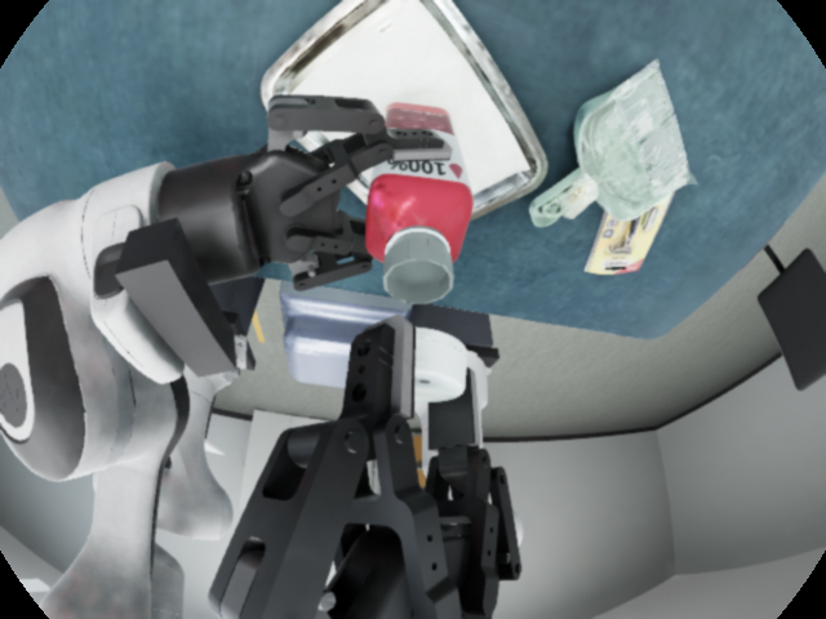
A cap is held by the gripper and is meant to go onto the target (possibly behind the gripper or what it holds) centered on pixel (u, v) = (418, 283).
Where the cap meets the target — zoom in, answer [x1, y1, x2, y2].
[320, 250, 550, 480]
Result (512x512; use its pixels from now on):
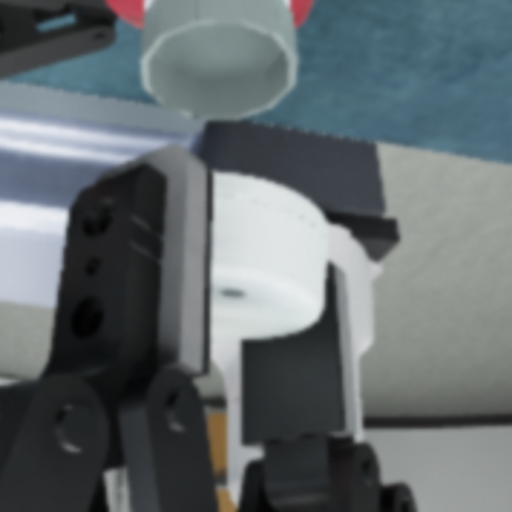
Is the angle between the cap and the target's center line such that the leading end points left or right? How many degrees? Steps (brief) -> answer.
Leading end at (220,222)
10 mm back along its center line: (215,270)
If it were straight, that would be at (221,269)
The difference has a component of 5.9 px left
At about 5.41 px/mm, that's 5.9 / 5.41 = 1.1 mm
Its tail end leans asin(1.1 / 10) = 6° that way, so its leading end points right
Answer: 6° right
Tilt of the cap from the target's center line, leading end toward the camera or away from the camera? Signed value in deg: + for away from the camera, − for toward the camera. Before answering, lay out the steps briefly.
Leading end at (220,222)
10 mm back along its center line: (215,270)
If it were straight, that would be at (221,269)
The difference has a component of 1.6 px away from the camera
At about 2.28 px/mm, that's 1.6 / 2.28 = 0.7 mm
Its tail end leans asin(0.7 / 10) = 4° that way, so its leading end points toward the camera
Answer: -4
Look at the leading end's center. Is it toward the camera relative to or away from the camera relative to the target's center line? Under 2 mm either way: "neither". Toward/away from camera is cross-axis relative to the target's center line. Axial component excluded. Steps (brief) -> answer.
Leading end at (220,222), target at (219,74)
Gap along the axis ≈ 37.2 mm
Pushed straight on, it lands at (219,73)
Its miss has a component of 0.9 px toward the camera
Scale that way ≈ 2.93 px/mm
Offset = 0.9 / 2.93 = 0.3 mm
Answer: neither
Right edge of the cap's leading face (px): (327,231)
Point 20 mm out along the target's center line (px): (219,148)
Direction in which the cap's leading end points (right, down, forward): [0.11, -0.85, 0.52]
